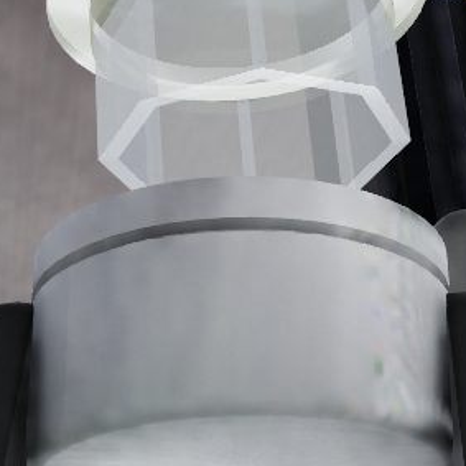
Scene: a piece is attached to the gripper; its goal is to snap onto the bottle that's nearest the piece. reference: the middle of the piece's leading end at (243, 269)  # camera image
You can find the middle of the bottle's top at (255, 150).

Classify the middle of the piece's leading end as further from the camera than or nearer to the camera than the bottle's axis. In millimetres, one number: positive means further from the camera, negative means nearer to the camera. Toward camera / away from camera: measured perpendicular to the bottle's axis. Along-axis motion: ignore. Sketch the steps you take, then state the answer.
Leading end at (243, 269), bottle at (255, 150)
Gap along the axis ≈ 10.2 mm
Pushed straight on, it lands at (232, 151)
Its miss has a component of 0.9 px nearer to the camera
Scale that way ≈ 5.97 px/mm
Offset = 0.9 / 5.97 = 0.2 mm
Answer: -0.2
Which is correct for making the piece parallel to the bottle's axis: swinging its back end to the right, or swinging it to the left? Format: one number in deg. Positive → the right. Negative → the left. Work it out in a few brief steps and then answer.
Leading end at (243, 269)
10 mm back along its center line: (243, 397)
If it were straight, that would be at (253, 396)
The difference has a component of 10.2 px to the left
At about 13.91 px/mm, that's 10.2 / 13.91 = 0.7 mm
Its back end leans asin(0.7 / 10) = 4° that way, so its leading end points to the right
Answer: 4
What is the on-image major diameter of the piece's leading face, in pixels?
412 px
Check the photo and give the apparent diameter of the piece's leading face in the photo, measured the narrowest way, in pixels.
165 px
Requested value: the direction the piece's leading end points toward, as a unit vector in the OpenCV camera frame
[-0.04, -0.87, 0.49]
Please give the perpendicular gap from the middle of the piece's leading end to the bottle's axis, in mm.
1.8 mm
